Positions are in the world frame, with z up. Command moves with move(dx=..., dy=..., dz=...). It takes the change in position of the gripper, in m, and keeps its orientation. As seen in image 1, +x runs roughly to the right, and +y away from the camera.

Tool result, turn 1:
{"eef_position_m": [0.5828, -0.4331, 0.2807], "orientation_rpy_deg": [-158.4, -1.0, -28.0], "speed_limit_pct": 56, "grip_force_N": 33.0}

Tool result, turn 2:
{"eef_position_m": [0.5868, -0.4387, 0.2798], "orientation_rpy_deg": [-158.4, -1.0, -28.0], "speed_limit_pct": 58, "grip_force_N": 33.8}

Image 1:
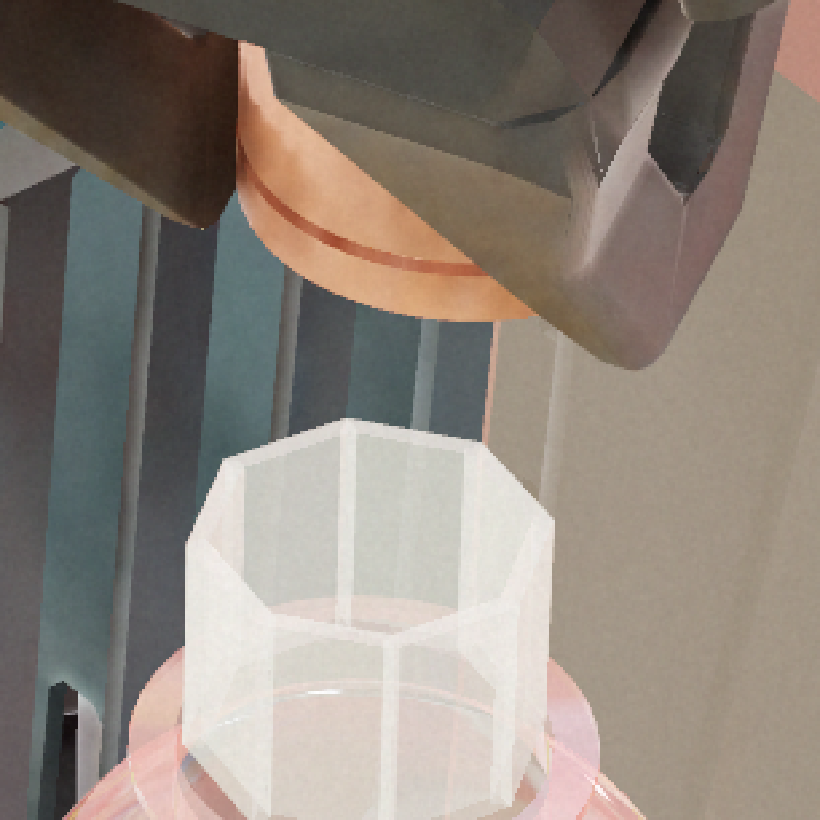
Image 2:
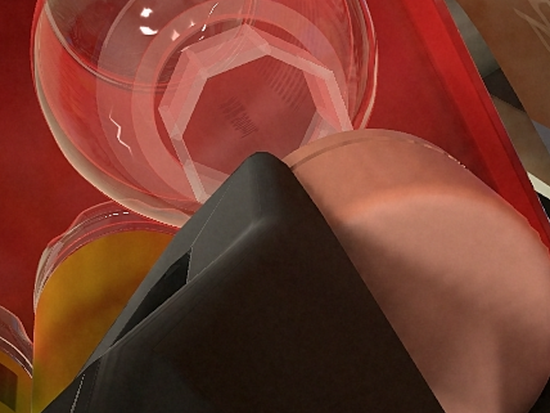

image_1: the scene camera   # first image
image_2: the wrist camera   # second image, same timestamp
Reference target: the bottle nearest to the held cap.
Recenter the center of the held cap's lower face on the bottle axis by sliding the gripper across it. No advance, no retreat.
move(dx=-0.0055, dy=0.0053, dz=0.0000)
